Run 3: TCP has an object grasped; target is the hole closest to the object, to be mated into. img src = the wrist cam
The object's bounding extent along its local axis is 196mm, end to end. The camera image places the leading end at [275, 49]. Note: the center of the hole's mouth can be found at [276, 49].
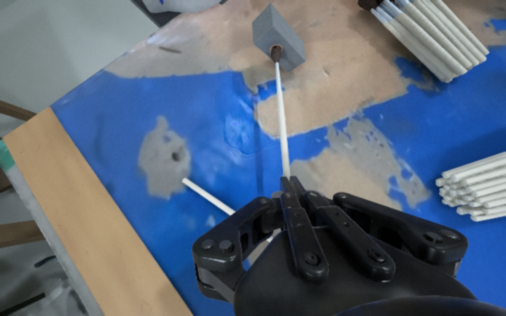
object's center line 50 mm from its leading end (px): [278, 85]
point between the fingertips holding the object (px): [287, 185]
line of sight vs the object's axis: 45 degrees
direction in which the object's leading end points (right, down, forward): [-0.05, -0.98, 0.21]
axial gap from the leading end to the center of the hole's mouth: 2.5 mm
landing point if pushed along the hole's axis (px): [275, 47]
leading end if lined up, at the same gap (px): [276, 51]

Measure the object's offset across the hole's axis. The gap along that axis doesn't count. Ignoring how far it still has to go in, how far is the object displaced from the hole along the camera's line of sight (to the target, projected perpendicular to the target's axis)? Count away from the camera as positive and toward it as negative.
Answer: -3.6 mm

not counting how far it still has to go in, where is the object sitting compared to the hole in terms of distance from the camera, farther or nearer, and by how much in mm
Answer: nearer, 3.6 mm

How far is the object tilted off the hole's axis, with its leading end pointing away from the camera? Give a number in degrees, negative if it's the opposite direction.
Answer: 0
